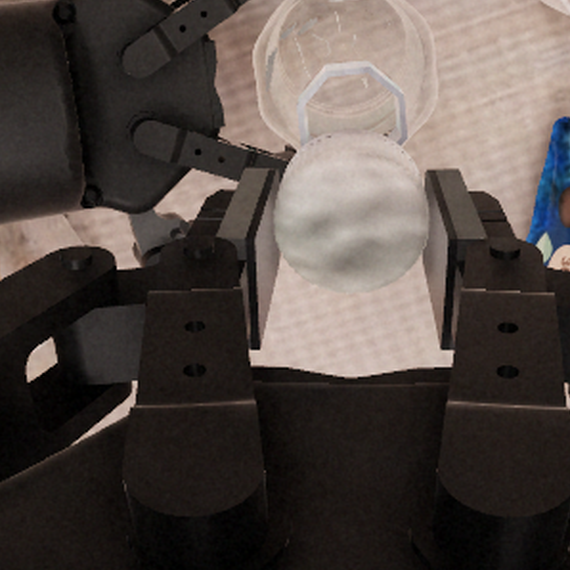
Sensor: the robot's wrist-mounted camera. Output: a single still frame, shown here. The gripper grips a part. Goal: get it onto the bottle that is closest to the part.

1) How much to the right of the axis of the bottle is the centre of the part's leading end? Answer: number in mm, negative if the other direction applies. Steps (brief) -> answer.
Leading end at (351, 196), bottle at (352, 121)
Gap along the axis ≈ 8.9 mm
Pushed straight on, it lands at (351, 186)
Its miss has a component of 1.2 px to the left
Scale that way ≈ 4.39 px/mm
Offset = 1.2 / 4.39 = 0.3 mm
=> -0.3
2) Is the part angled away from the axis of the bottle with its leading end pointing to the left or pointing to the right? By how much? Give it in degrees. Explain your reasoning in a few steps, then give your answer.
Leading end at (351, 196)
10 mm back along its center line: (351, 214)
If it were straight, that would be at (352, 210)
The difference has a component of 1.1 px to the left
At about 4.86 px/mm, that's 1.1 / 4.86 = 0.2 mm
Its back end leans asin(0.2 / 10) = 1° that way, so its leading end points to the right
=> Right, 1°
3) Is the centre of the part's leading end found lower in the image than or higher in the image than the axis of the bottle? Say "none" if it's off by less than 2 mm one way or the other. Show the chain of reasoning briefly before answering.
Leading end at (351, 196), bottle at (352, 121)
Gap along the axis ≈ 8.9 mm
Pushed straight on, it lands at (351, 186)
Its miss has a component of 64.2 px toward the bottom of the picture
Scale that way ≈ 4.26 px/mm
Offset = 64.2 / 4.26 = 15.1 mm
=> Lower
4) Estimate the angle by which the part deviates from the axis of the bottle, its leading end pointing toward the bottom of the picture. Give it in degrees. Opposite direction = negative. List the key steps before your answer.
Leading end at (351, 196)
10 mm back along its center line: (351, 214)
If it were straight, that would be at (352, 210)
The difference has a component of 4.1 px toward the bottom of the picture
At about 4.6 px/mm, that's 4.1 / 4.6 = 0.9 mm
Its back end leans asin(0.9 / 10) = 5° that way, so its leading end points toward the top of the picture
=> -5
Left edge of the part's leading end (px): (280, 196)
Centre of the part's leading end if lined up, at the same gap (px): (353, 129)
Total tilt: 5°
